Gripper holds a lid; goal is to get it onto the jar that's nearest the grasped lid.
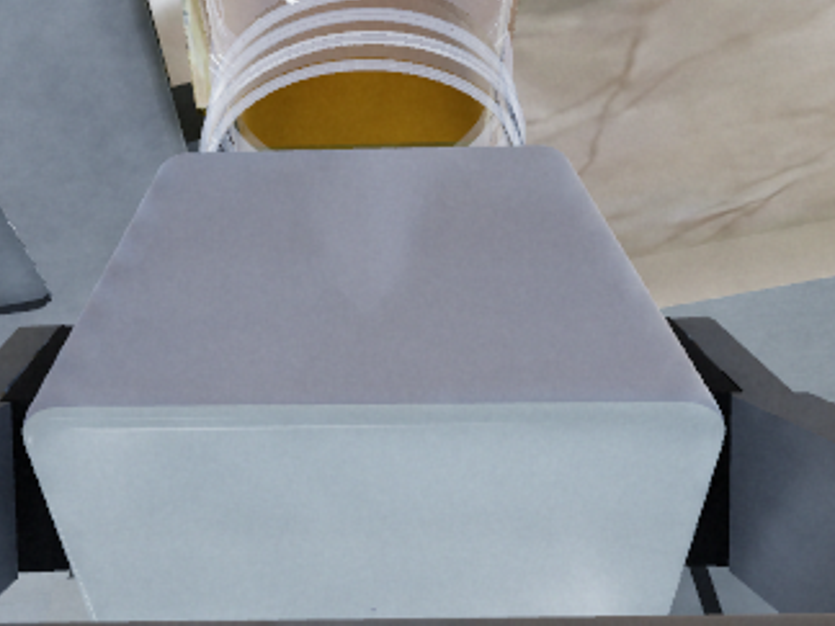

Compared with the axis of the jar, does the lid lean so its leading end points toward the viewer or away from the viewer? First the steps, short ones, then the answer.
If it were straight, the lid would be seen about 61° from end-on
It's seen about 48° from end-on
Its tail end leans 61 - 48 = 13° toward the viewer, so its leading end points away from the viewer
=> Away
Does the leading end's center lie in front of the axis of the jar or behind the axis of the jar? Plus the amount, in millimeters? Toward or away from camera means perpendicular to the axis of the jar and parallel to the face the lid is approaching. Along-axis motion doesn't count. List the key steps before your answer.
Leading end at (366, 299), jar at (364, 181)
Gap along the axis ≈ 15.1 mm
Pushed straight on, it lands at (363, 207)
Its miss has a component of 25.4 px away from the viewer
Scale that way ≈ 4.06 px/mm
Offset = 25.4 / 4.06 = 6.3 mm
=> Behind, 6.3 mm
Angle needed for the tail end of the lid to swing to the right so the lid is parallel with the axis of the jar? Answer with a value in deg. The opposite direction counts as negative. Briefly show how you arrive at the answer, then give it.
Leading end at (366, 299)
30 mm back along its center line: (372, 549)
If it were straight, that would be at (376, 577)
The difference has a component of 3.0 px to the left
At about 9.99 px/mm, that's 3.0 / 9.99 = 0.3 mm
Its tail end leans asin(0.3 / 30) = 1° that way, so its leading end points to the right
=> 1
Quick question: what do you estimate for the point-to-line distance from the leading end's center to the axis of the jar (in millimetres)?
6.3 mm
